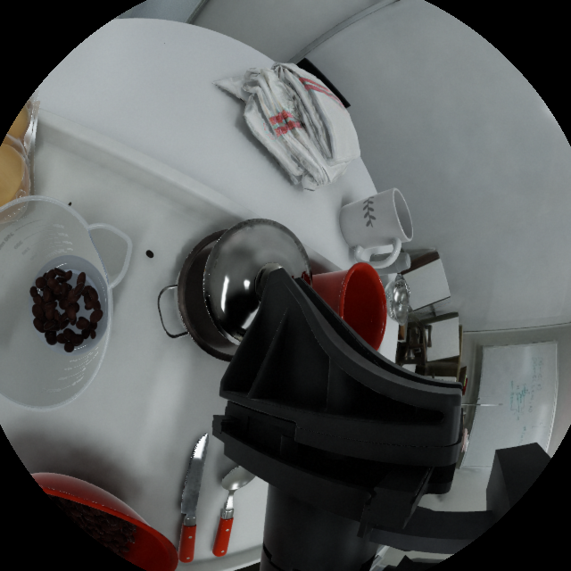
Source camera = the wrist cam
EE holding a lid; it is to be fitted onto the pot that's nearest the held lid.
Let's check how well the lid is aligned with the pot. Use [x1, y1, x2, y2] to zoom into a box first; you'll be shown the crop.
[120, 180, 370, 430]
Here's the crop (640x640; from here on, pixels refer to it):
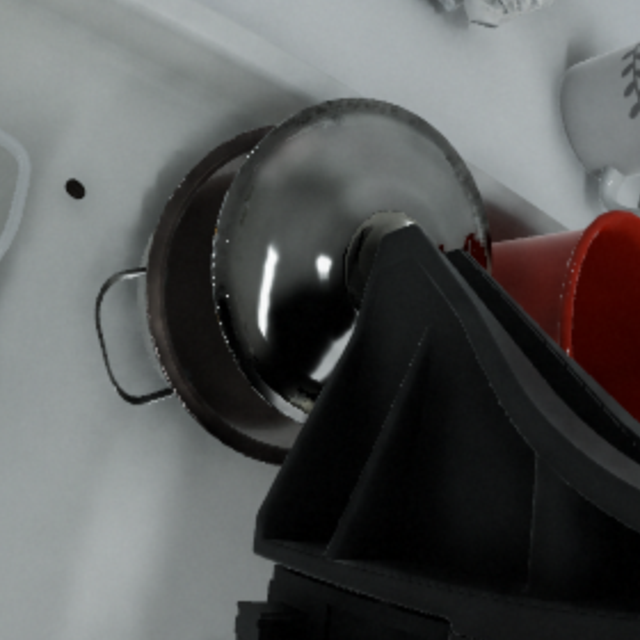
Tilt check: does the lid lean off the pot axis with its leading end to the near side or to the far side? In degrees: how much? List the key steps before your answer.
If it were straight, the lid would be seen about 37° from end-on
It's seen about 36° from end-on
Its back end leans 37 - 36 = 1° to the near side, so its leading end points to the far side
=> Far side, 1°
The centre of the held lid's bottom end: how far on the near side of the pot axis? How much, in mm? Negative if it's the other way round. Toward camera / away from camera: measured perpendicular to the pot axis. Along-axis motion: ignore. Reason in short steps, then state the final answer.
Leading end at (374, 267), pot at (318, 293)
Gap along the axis ≈ 14.9 mm
Pushed straight on, it lands at (344, 272)
Its miss has a component of 28.8 px to the far side
Scale that way ≈ 2.95 px/mm
Offset = 28.8 / 2.95 = 9.8 mm
=> -9.8
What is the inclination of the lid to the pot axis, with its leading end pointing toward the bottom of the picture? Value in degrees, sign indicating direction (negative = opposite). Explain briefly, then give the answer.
Leading end at (374, 267)
10 mm back along its center line: (397, 268)
If it were straight, that would be at (397, 263)
The difference has a component of 4.6 px toward the bottom of the picture
At about 3.91 px/mm, that's 4.6 / 3.91 = 1.2 mm
Its back end leans asin(1.2 / 10) = 7° that way, so its leading end points toward the top of the picture
=> -7
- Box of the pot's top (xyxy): [145, 123, 446, 467]
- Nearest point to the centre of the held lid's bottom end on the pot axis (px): (347, 290)
